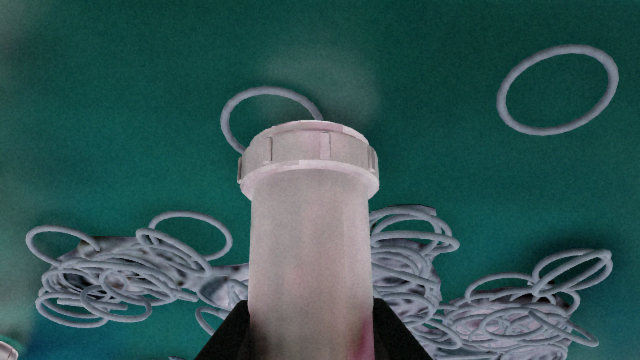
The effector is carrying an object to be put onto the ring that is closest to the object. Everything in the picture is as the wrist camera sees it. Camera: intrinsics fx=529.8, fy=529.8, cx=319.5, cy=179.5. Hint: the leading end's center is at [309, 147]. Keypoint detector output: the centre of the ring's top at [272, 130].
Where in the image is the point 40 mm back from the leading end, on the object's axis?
[310, 333]

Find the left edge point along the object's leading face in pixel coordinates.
[249, 145]

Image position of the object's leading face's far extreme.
[303, 171]

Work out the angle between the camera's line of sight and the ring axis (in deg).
44°

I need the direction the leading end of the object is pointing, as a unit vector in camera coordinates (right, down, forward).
[-0.01, -0.92, 0.38]

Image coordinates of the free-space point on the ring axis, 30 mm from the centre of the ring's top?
[256, 236]

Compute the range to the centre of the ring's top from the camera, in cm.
12.4 cm

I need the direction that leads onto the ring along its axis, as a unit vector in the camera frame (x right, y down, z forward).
[0.04, -0.75, 0.66]

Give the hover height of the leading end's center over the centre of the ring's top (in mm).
5.9 mm

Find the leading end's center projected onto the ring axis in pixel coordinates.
[269, 148]

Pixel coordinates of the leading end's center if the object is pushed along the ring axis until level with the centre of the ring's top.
[310, 129]

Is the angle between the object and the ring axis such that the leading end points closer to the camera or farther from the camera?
Closer

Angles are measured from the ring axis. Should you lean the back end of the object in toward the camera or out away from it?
toward

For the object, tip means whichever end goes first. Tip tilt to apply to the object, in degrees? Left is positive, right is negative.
-5°

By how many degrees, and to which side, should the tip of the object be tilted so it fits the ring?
5° to the right

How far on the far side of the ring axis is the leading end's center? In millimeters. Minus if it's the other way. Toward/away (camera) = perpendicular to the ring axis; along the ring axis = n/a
-1.7

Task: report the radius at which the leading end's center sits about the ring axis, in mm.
9.0 mm
